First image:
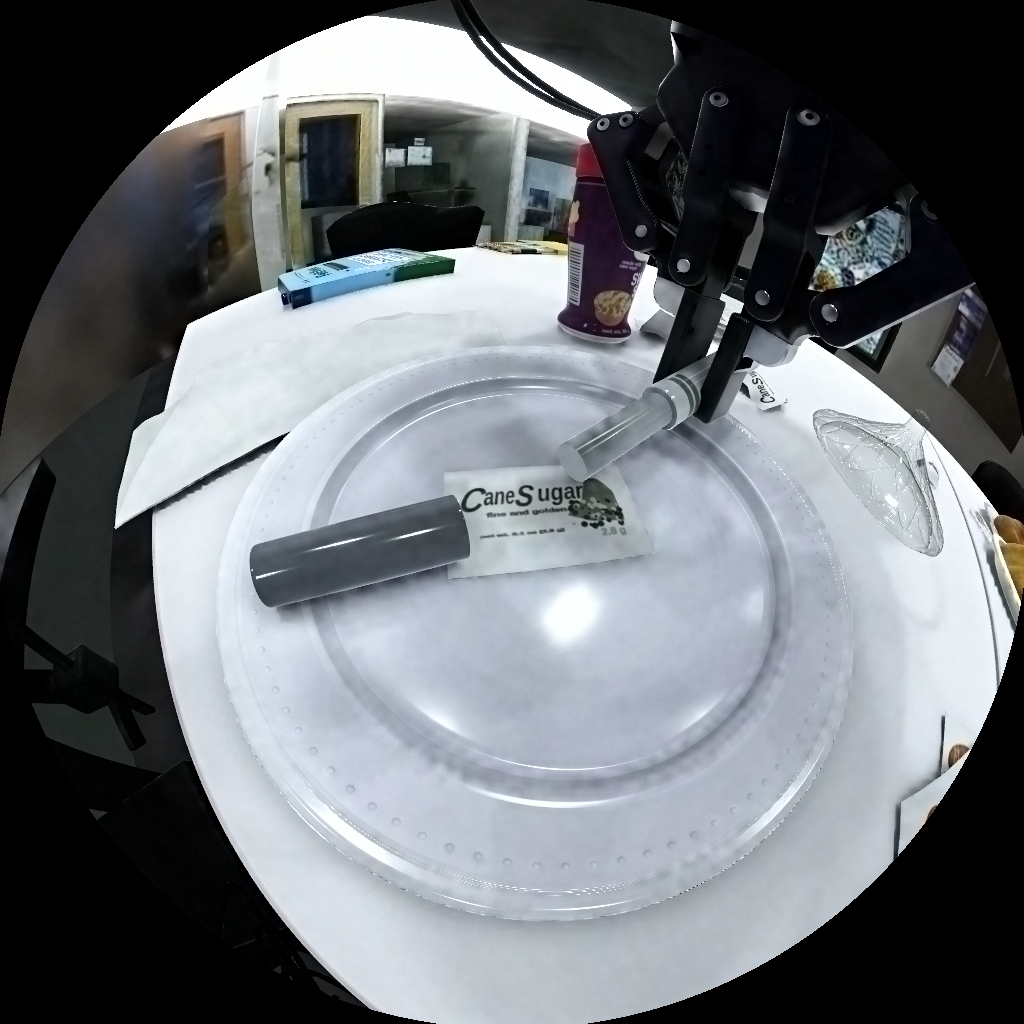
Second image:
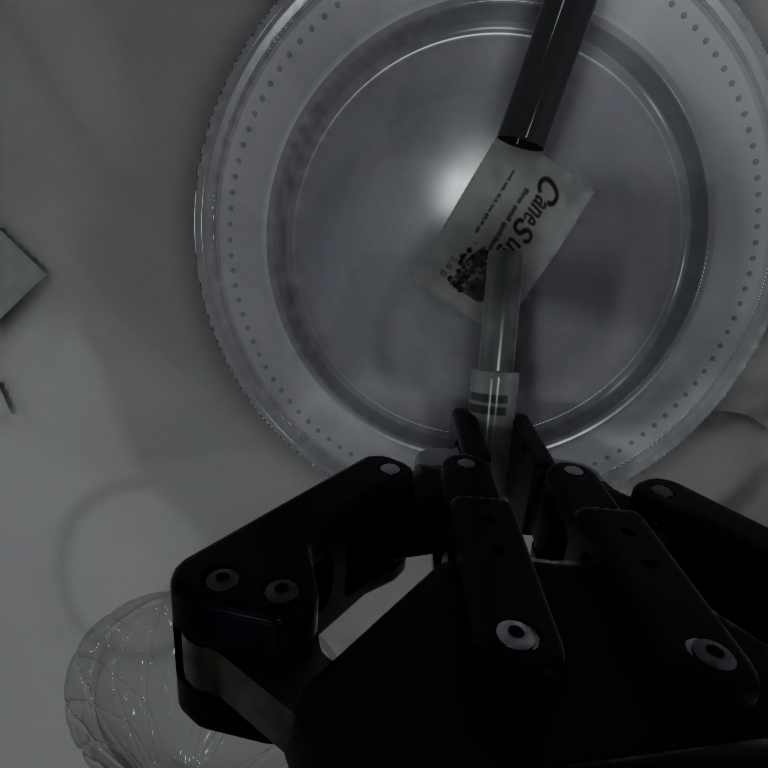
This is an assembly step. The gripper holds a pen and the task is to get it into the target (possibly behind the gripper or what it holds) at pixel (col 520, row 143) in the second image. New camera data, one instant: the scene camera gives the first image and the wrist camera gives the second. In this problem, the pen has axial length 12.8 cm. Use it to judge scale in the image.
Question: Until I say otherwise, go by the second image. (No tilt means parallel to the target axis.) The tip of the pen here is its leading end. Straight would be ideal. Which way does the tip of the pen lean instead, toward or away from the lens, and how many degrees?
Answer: Away from the lens, 10°
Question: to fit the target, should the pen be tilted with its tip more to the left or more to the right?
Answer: right
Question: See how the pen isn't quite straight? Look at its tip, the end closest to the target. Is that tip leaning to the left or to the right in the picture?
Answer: Left
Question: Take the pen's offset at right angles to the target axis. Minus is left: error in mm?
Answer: 7.0 mm
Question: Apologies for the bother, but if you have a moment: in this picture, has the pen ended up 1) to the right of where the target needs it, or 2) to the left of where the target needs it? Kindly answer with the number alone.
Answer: 1
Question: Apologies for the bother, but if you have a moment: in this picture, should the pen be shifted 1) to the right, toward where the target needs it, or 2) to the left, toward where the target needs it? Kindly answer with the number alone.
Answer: 2
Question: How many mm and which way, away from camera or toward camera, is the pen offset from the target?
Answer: 5.0 mm toward the camera.
